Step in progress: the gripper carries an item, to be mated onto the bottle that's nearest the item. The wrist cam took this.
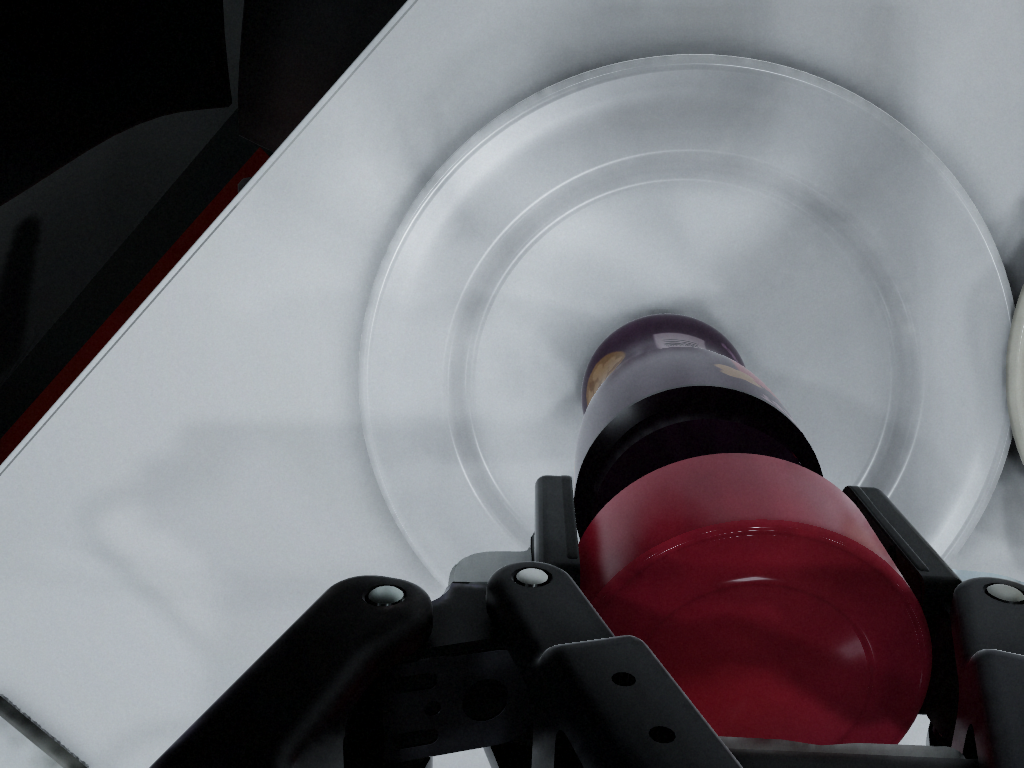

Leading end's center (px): [722, 592]
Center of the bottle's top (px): [705, 528]
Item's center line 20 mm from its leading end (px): [747, 674]
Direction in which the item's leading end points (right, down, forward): [0.04, -0.37, 0.93]
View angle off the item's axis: 35.3°
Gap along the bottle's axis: 25.0 mm
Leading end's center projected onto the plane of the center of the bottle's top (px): [704, 532]
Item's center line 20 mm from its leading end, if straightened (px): [742, 655]

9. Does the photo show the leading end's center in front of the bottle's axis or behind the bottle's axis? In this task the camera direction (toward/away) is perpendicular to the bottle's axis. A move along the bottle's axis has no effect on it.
Behind

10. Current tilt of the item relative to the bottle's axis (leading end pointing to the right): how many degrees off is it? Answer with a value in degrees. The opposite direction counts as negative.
0.0

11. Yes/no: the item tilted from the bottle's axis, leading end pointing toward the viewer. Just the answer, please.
Yes

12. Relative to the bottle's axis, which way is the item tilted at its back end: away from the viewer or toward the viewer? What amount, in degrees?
Away, 8.8°
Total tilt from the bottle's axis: 8.8°
